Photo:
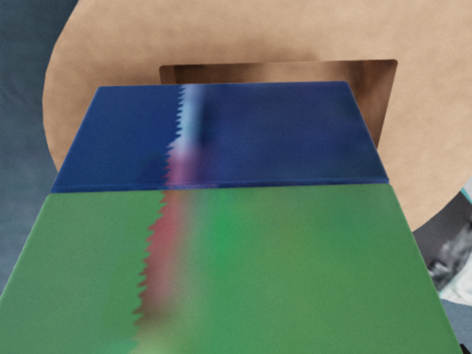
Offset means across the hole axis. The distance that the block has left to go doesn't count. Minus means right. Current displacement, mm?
14.7 mm

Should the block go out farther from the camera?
Yes

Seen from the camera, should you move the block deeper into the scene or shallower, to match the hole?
Deeper

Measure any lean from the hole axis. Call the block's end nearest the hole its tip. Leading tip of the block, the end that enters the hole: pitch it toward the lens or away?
Toward the lens

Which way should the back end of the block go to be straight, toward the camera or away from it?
Away from the camera, by 3.8°.

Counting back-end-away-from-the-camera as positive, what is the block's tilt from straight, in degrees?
-3.8 degrees
